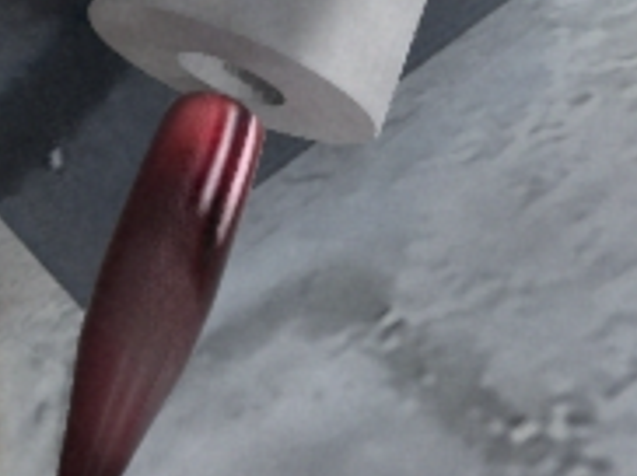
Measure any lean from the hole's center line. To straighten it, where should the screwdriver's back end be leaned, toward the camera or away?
It should be leaned away from the camera.

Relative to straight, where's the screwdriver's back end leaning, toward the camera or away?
It's leaning toward the camera.

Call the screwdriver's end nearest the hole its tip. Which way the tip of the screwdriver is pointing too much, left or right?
It points too much to the left.

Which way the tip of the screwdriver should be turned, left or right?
It should be turned to the right.
